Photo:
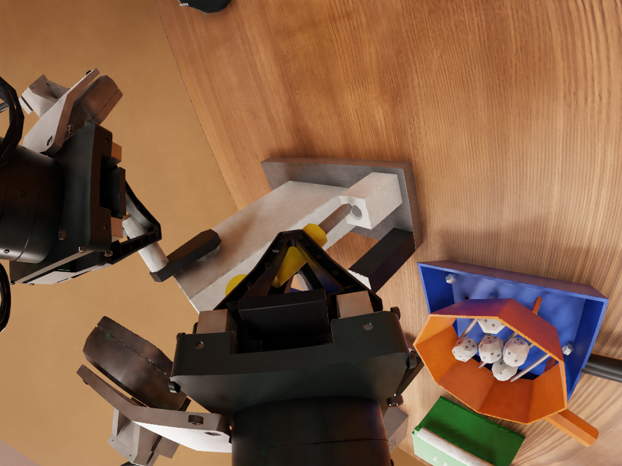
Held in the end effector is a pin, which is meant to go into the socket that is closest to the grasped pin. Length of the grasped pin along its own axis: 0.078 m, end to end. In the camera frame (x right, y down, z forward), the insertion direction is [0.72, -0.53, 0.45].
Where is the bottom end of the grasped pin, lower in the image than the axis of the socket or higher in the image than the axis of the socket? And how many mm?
5.8 mm higher
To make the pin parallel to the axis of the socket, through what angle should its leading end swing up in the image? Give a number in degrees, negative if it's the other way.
-4
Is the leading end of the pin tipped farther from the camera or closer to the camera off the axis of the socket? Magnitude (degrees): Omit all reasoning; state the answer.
6° farther
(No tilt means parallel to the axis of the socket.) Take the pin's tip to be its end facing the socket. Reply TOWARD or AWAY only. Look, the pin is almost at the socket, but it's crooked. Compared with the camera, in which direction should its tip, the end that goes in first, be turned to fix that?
TOWARD
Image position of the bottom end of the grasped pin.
[349, 205]
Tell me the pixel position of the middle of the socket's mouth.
[355, 212]
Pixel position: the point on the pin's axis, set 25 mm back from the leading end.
[327, 224]
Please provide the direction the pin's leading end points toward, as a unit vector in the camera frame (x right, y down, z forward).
[0.63, -0.55, 0.55]
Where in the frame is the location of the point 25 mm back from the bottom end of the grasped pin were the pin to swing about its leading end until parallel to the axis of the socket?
[324, 224]
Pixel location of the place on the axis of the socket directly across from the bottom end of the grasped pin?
[353, 213]
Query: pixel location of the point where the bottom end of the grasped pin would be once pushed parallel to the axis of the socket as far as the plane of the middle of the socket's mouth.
[351, 204]
